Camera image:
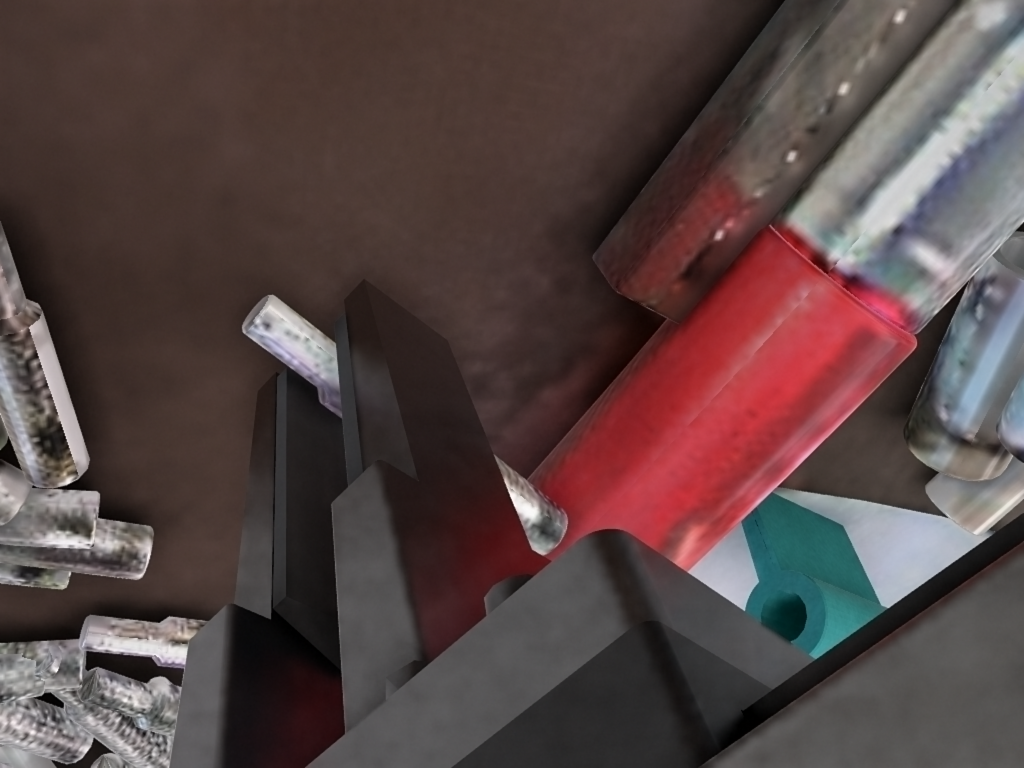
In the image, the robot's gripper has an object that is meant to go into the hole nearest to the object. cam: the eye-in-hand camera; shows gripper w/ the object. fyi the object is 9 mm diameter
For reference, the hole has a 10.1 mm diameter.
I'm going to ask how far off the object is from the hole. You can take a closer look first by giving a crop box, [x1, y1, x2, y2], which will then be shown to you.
[460, 258, 970, 768]
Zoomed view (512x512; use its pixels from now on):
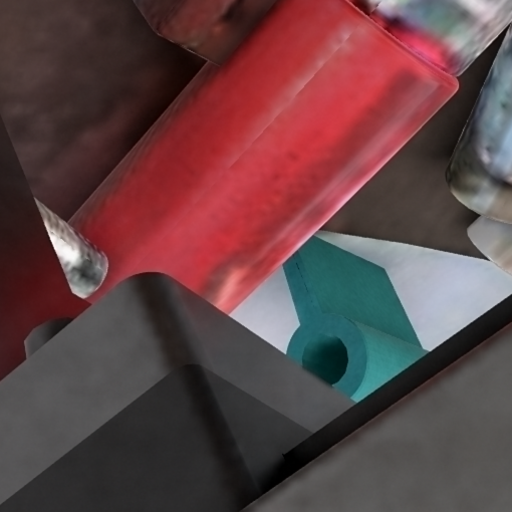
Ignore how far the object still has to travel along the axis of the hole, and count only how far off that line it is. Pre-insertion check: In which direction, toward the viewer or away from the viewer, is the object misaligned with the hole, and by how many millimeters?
Away from the viewer, 3.6 mm
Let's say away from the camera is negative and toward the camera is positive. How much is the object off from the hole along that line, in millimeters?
-3.6 mm
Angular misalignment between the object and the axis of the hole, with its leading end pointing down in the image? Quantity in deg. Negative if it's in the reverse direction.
14.6
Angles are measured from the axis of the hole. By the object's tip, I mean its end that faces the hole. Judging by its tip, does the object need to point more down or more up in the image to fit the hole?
up
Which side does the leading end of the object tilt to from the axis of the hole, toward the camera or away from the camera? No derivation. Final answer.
toward
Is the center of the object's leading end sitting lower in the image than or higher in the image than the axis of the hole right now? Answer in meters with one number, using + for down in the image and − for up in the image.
-0.0001
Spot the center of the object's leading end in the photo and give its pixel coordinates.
(88, 276)
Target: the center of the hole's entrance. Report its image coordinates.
(324, 359)
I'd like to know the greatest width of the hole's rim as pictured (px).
54
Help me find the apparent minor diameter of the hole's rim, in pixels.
46
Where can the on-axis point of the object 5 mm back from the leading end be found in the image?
(66, 259)
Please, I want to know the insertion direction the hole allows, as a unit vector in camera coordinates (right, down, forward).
[0.75, 0.35, 0.55]
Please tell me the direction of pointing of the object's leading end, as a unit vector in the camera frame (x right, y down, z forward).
[0.68, 0.58, 0.45]
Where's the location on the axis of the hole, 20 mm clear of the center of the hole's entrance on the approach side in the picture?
(259, 336)
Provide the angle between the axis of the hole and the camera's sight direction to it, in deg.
34.6
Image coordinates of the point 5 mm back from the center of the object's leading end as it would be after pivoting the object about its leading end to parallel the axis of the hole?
(64, 267)
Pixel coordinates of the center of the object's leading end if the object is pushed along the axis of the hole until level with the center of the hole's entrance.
(309, 353)
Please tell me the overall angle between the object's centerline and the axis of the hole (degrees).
15.1
